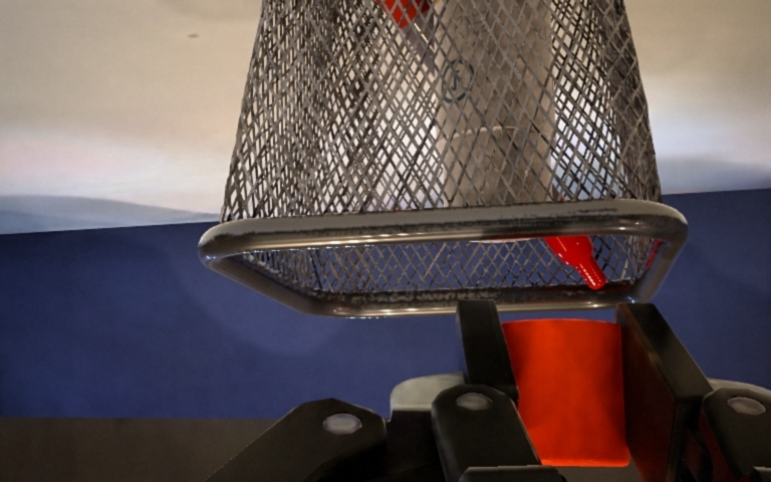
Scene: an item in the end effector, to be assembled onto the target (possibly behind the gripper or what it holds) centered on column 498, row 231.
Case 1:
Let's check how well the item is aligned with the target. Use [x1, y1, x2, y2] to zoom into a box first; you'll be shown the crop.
[270, 2, 750, 482]
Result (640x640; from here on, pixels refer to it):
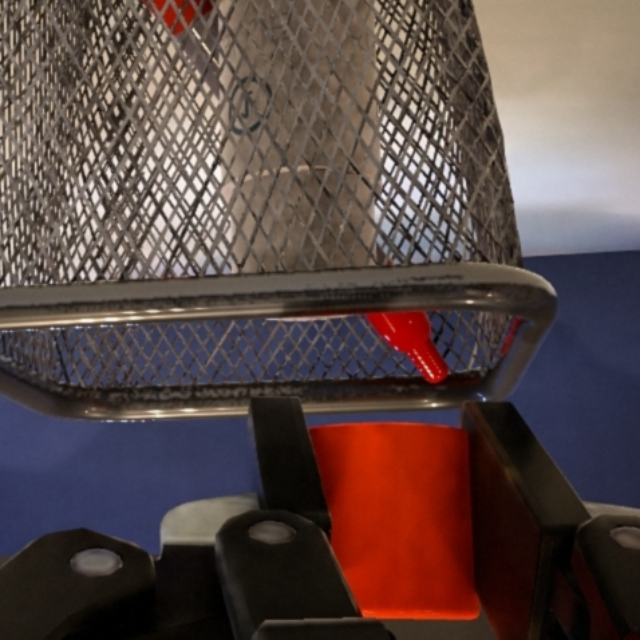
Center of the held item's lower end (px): [374, 436]
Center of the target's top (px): [304, 306]
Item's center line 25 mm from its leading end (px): [380, 616]
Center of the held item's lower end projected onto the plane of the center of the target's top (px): [367, 278]
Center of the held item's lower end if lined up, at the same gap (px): [309, 450]
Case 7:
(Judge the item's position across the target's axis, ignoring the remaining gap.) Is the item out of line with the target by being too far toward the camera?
Yes
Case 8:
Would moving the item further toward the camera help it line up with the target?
No
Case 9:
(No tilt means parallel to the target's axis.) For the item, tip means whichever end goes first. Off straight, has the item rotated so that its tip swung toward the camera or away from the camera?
Away from the camera
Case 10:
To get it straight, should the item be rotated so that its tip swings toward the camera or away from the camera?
Toward the camera
